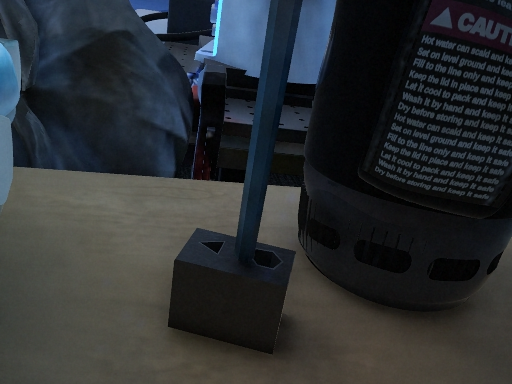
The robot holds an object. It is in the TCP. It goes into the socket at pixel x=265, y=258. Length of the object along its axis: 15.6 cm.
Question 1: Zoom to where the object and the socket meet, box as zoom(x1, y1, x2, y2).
zoom(170, 150, 300, 280)
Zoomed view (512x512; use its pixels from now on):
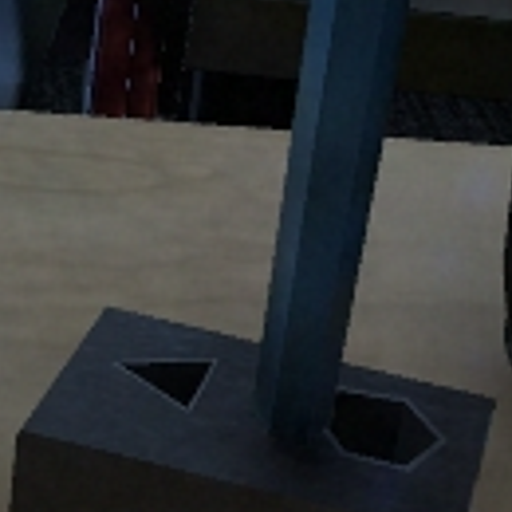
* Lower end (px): (290, 418)
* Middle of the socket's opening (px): (377, 426)
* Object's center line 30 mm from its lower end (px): (335, 150)
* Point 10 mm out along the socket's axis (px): (395, 330)
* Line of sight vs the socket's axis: 58 deg
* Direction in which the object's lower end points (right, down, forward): [-0.13, 0.78, 0.61]
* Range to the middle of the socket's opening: 16.7 cm
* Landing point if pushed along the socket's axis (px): (288, 428)
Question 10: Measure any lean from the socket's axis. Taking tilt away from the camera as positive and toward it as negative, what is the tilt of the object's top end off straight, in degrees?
-13°
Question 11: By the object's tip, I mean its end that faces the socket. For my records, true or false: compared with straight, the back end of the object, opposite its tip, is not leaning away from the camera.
True
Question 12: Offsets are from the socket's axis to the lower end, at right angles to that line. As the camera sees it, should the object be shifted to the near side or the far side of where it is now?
the far side
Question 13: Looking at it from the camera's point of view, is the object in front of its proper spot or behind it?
front
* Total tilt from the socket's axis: 13 deg
